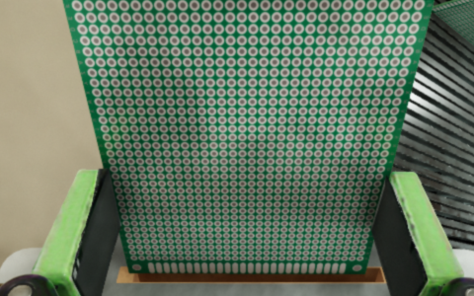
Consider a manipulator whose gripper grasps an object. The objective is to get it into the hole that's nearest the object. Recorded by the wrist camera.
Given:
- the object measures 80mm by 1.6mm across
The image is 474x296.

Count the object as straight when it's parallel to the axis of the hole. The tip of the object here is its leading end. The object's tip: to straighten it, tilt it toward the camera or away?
Away, by 4°.

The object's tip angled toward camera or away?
toward

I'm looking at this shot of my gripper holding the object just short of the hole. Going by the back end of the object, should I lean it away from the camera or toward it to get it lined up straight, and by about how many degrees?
Toward the camera, 4°

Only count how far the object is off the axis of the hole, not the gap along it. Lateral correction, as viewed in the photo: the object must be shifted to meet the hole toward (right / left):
Right

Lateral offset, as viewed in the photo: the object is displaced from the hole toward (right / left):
Left

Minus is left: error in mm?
-3.9 mm
